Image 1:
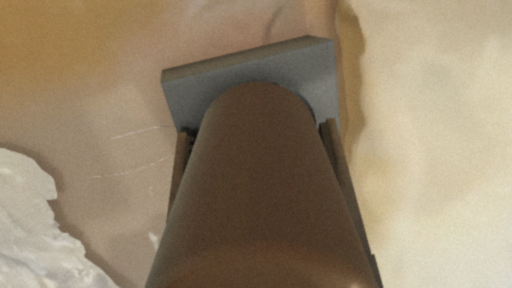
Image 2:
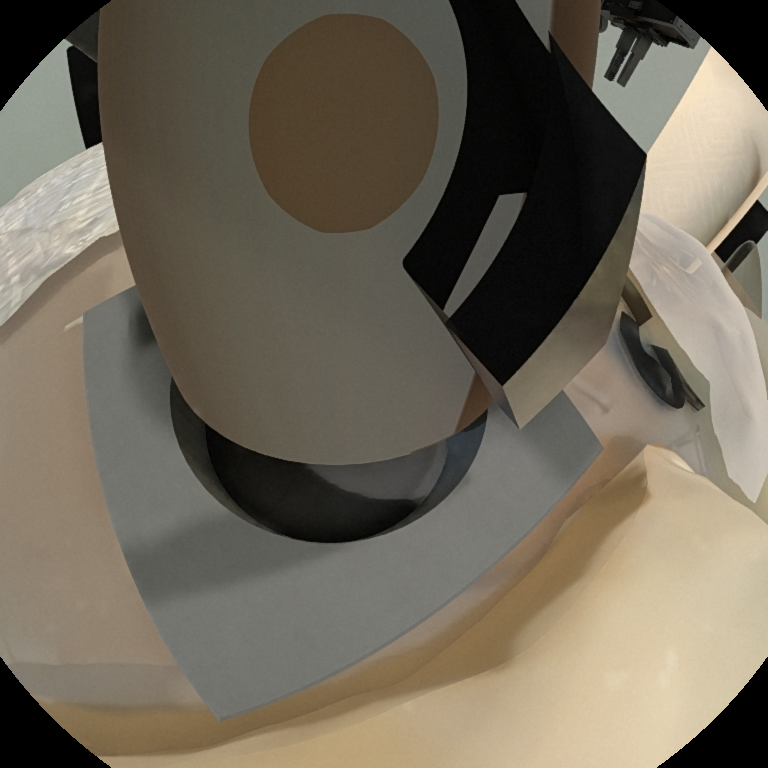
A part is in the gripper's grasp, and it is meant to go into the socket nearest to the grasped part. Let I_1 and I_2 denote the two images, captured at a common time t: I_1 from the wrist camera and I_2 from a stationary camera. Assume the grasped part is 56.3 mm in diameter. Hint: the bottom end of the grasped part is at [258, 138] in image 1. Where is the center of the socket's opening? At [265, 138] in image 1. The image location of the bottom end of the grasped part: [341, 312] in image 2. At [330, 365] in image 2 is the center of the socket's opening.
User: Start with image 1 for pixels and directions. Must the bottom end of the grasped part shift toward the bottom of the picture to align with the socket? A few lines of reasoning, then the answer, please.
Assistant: Leading end at [258, 138], socket at [265, 138]
Gap along the axis ≈ 6.7 mm
Pushed straight in, it lands at [254, 133]
Its miss has a component of 5.8 px toward the top of the picture
Scale that way ≈ 1.8 px/mm
Offset = 5.8 / 1.8 = 3.2 mm
So: Yes

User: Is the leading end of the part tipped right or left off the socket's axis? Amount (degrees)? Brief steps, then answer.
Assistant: Leading end at [258, 138]
50 mm back along its center line: [258, 194]
If it were straight, that would be at [295, 191]
The difference has a component of 35.2 px left
At about 2.81 px/mm, that's 35.2 / 2.81 = 12.5 mm
Its rear end leans asin(12.5 / 50) = 14° that way, so its leading end points right
So: 14 deg right

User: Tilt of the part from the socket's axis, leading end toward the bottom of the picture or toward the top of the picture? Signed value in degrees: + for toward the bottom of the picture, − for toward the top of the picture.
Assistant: 0

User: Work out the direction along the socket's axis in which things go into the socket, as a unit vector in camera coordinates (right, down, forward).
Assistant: [-0.25, -0.38, 0.89]

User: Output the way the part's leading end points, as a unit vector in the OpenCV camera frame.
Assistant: [0.00, -0.40, 0.92]

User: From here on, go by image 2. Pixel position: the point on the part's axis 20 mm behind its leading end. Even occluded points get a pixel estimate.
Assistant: [341, 194]

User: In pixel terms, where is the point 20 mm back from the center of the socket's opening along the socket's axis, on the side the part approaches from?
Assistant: [337, 280]

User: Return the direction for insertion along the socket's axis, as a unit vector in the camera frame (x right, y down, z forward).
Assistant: [-0.17, 0.47, 0.87]

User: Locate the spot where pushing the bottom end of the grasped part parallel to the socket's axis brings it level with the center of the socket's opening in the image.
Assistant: [339, 336]
